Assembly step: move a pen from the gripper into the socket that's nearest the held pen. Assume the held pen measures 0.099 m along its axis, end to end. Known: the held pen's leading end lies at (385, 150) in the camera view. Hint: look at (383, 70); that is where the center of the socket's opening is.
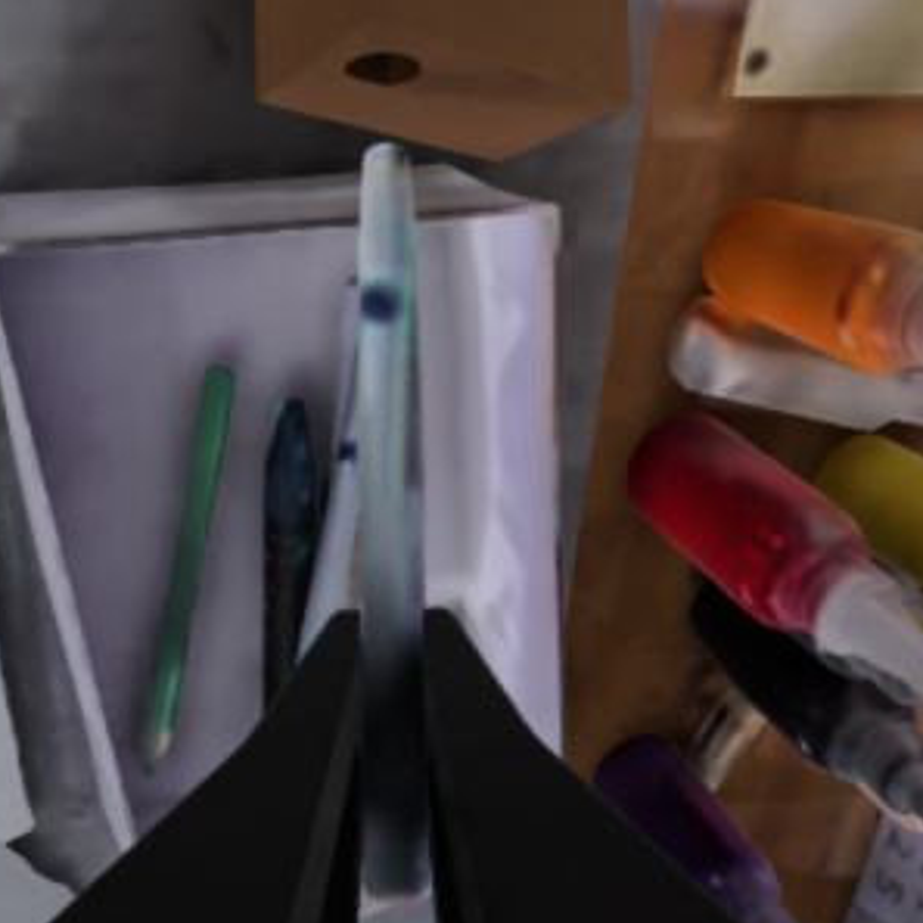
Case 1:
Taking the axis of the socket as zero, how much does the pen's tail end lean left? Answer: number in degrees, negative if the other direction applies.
0
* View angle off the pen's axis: 56°
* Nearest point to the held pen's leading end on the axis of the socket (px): (385, 151)
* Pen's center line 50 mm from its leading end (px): (391, 485)
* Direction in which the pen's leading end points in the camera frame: [-0.02, -0.95, 0.31]
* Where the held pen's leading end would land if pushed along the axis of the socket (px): (383, 69)
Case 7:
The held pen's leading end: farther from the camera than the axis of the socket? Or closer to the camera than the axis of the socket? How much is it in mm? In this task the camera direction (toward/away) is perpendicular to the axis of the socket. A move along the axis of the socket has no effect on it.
Closer, 0.2 mm
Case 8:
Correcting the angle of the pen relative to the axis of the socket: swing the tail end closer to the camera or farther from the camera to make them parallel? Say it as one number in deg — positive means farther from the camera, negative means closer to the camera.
15
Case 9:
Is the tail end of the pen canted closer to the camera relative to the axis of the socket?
Yes
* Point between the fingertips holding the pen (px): (392, 648)
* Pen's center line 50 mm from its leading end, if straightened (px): (394, 497)
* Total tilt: 15°
